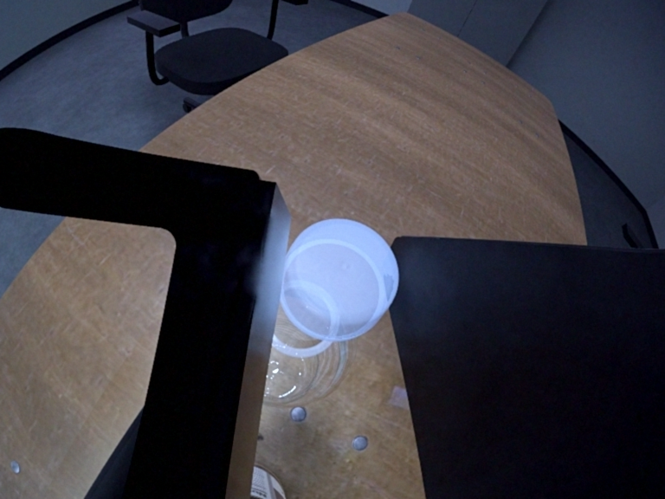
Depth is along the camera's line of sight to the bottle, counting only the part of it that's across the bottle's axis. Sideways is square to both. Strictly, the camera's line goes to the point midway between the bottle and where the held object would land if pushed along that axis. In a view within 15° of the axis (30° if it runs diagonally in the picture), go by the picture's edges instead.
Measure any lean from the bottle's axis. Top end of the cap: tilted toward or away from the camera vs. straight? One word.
toward
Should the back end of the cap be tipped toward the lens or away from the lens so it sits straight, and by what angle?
Away from the lens, 4°
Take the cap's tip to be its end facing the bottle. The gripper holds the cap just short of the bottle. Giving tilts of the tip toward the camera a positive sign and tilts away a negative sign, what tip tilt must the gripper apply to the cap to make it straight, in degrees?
+4°
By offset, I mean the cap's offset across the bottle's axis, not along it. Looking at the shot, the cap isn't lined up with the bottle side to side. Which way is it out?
Right
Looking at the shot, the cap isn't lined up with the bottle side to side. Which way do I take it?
Left
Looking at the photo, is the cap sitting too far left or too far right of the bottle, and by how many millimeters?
Too far right, 3.9 mm
